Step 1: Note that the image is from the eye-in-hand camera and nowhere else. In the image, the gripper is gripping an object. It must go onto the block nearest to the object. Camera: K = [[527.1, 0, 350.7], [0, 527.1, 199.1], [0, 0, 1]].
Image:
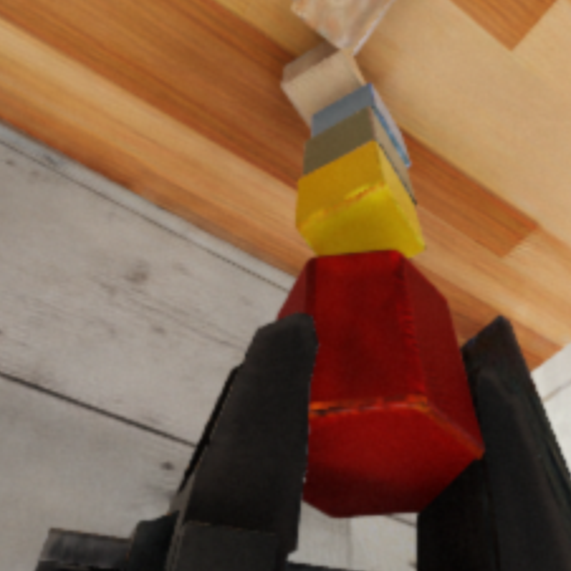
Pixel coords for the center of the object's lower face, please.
(362, 308)
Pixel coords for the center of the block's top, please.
(362, 240)
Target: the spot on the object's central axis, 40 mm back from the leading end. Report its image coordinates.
(371, 464)
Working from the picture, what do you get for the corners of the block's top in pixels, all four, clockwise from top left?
(293, 227), (384, 181), (427, 252), (341, 291)
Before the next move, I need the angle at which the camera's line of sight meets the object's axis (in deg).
46°
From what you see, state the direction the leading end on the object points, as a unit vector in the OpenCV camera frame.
[-0.03, -0.56, 0.83]
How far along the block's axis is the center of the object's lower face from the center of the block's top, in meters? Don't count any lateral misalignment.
0.0262 m
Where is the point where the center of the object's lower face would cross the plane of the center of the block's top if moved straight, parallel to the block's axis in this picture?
(355, 246)
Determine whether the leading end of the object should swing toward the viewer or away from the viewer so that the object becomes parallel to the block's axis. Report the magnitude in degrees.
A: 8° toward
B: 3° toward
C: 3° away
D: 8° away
C
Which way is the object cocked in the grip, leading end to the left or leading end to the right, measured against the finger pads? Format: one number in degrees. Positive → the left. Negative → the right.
-1
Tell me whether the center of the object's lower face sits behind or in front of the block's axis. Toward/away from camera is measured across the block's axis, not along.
behind
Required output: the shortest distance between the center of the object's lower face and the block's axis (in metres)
0.0028 m
